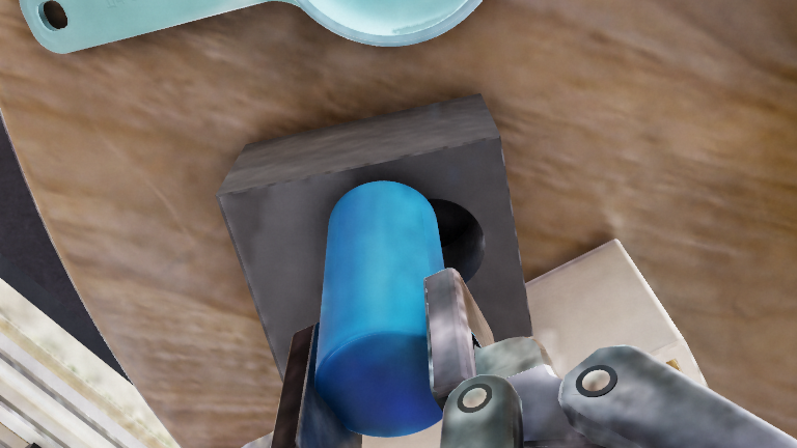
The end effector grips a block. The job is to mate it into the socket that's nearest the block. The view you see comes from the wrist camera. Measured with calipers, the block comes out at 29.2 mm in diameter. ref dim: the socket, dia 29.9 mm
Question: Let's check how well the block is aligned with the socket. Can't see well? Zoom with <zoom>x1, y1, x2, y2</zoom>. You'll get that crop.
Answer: <zoom>230, 58, 620, 448</zoom>
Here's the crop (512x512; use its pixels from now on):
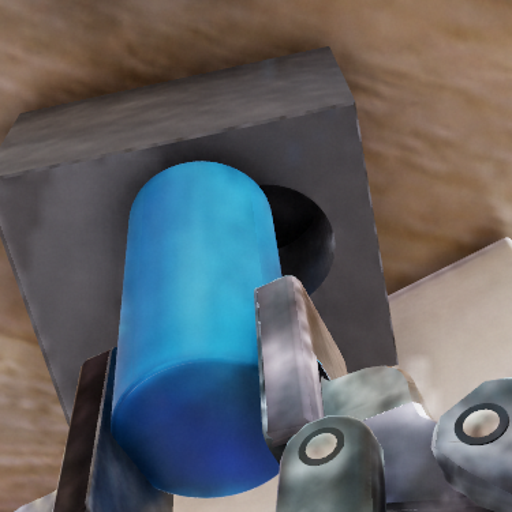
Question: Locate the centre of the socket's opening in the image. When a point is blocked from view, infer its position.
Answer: (264, 250)
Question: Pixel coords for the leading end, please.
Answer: (200, 222)
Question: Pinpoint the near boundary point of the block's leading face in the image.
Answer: (196, 159)
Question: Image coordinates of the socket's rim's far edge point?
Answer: (266, 311)
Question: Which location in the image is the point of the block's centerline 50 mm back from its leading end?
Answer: (206, 388)
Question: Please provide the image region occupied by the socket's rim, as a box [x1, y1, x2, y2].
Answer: [193, 184, 334, 311]
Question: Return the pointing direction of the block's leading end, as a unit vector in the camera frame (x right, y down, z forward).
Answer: [-0.04, -0.52, 0.85]
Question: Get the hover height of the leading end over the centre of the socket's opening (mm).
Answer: 2.1 mm
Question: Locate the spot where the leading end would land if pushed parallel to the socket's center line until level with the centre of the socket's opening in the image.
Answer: (200, 218)
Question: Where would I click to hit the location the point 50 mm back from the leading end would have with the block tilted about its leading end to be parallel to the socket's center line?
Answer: (197, 358)
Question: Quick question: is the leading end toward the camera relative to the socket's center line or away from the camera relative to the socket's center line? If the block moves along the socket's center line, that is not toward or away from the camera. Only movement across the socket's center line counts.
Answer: toward
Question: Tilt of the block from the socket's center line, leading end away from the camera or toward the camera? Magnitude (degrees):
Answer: toward, 7°
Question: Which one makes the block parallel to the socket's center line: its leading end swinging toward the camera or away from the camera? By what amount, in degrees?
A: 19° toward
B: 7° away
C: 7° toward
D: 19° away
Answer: B
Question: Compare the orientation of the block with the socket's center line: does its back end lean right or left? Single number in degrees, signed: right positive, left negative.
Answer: 1
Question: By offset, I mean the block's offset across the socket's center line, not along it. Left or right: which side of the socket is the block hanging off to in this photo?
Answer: left
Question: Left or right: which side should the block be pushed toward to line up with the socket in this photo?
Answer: right
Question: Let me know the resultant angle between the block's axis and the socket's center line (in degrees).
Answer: 7°
